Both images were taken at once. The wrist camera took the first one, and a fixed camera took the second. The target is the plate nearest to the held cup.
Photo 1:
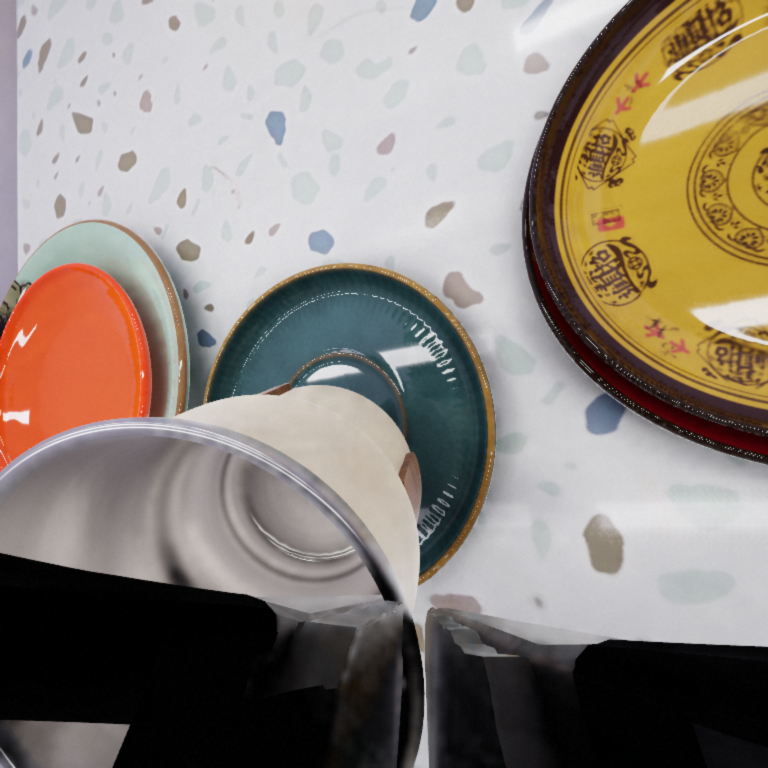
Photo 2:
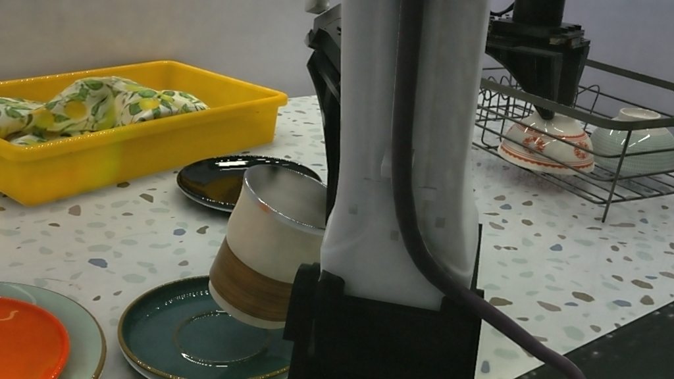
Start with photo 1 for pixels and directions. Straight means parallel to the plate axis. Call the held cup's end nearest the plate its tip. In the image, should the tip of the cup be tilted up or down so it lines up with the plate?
down
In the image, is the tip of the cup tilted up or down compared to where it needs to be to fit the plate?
up
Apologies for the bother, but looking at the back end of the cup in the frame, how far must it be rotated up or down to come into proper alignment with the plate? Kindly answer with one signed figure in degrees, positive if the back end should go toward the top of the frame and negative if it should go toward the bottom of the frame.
+14.2°
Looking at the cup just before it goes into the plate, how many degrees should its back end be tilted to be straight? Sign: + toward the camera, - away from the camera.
-13.9°
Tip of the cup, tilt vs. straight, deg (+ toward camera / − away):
-13.9°
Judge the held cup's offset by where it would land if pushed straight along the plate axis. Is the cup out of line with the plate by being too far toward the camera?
Yes
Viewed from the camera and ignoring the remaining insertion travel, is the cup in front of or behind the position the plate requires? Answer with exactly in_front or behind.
in_front
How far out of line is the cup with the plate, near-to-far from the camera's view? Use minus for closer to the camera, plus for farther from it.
-12.4 mm
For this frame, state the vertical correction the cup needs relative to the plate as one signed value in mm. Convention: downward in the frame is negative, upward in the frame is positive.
+17.0 mm
